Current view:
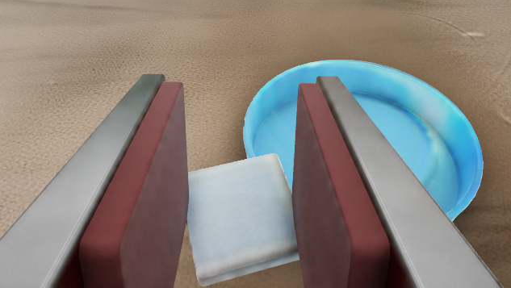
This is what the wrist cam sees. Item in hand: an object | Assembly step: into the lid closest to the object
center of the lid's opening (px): [360, 132]
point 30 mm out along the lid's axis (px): [384, 47]
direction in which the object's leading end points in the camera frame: [-0.02, 0.67, 0.74]
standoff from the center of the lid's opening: 28 mm
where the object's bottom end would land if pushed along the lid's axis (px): [241, 286]

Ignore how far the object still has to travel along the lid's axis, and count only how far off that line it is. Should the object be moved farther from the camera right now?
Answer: Yes

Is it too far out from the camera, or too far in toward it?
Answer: Too far in toward the camera, 54 mm.

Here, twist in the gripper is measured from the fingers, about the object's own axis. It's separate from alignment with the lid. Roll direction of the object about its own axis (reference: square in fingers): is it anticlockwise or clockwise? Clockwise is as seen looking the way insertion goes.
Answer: anticlockwise

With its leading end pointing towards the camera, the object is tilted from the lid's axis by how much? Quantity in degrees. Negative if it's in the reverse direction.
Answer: 0
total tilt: 0 degrees
